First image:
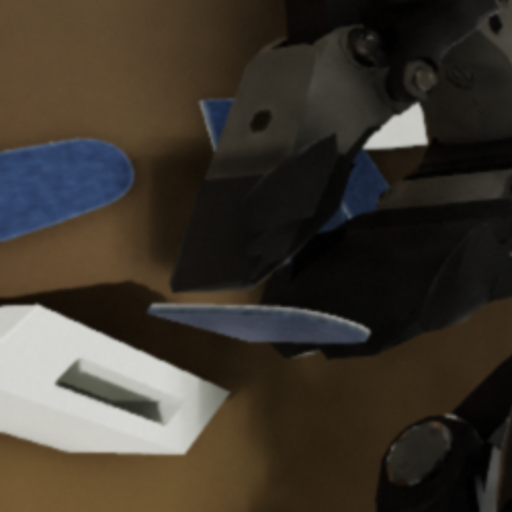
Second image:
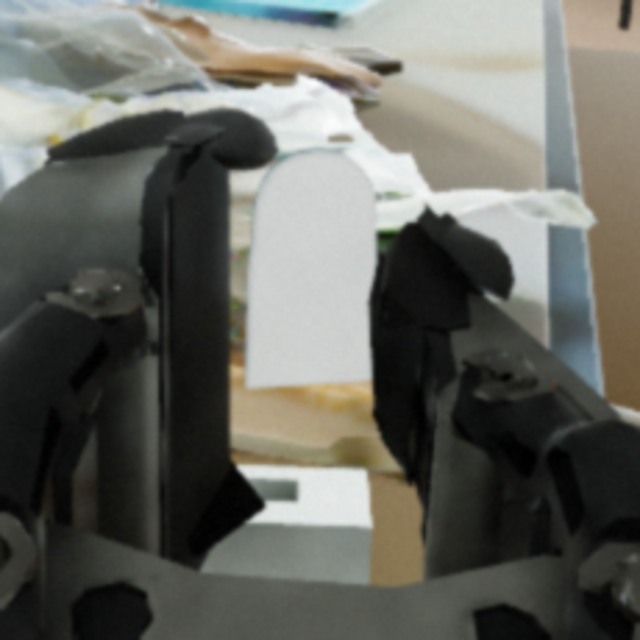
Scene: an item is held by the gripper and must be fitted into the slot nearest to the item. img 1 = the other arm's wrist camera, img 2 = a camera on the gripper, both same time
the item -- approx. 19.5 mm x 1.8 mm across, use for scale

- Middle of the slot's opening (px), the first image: (124, 393)
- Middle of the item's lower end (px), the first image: (202, 323)
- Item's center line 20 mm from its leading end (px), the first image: (280, 325)
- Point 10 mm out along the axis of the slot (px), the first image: (160, 393)
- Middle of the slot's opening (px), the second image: (229, 488)
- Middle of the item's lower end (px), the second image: (308, 382)
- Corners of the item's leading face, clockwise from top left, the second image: (243, 383), (369, 375), (372, 381), (245, 390)
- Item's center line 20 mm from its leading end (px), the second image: (313, 260)
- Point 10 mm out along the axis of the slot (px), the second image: (230, 437)
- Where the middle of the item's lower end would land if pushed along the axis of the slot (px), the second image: (303, 528)
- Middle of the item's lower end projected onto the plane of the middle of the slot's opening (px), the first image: (102, 327)
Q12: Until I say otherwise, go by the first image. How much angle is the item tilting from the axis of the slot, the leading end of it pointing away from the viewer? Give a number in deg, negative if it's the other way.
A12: 1.3
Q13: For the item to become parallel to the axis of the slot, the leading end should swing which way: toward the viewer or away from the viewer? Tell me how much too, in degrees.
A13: Toward, 1.3°
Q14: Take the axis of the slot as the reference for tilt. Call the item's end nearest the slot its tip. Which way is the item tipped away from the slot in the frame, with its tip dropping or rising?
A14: rising
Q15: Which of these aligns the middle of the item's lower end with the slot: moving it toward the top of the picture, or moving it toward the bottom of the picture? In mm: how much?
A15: Down, 13.3 mm
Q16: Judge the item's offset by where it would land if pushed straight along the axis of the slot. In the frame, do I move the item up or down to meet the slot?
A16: down
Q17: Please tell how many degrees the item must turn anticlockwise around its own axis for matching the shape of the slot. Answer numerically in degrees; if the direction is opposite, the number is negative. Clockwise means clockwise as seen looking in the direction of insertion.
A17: -10.9
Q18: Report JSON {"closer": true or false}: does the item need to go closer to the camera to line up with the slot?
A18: {"closer": false}
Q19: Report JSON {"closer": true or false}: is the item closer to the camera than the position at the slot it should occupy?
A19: {"closer": true}
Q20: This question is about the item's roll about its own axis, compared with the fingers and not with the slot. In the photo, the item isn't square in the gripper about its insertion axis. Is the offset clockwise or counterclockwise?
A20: Counterclockwise
